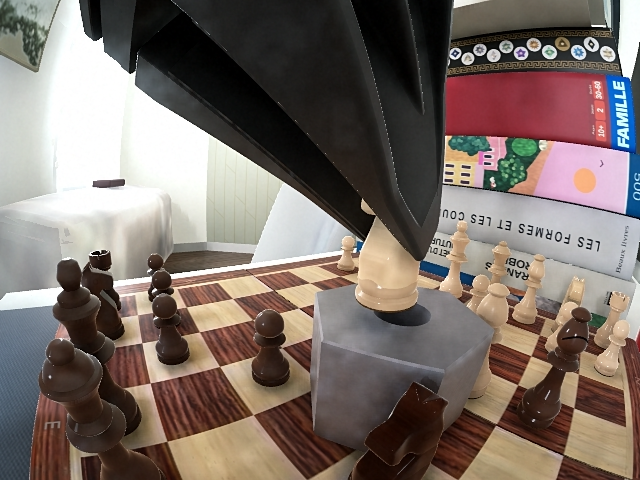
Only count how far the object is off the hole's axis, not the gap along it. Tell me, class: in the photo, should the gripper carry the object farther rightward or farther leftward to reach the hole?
It should carry it farther rightward.
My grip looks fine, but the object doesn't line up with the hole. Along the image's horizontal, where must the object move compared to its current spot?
To the right of it.
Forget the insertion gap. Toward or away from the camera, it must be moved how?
Away from the camera
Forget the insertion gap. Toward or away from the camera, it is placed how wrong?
Too much toward the camera
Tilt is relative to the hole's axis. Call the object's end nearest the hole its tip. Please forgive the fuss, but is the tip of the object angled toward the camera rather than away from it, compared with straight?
No
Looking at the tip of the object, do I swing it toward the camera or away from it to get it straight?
Toward
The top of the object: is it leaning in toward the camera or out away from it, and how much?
In toward the camera, 3 degrees
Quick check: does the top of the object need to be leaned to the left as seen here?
No.
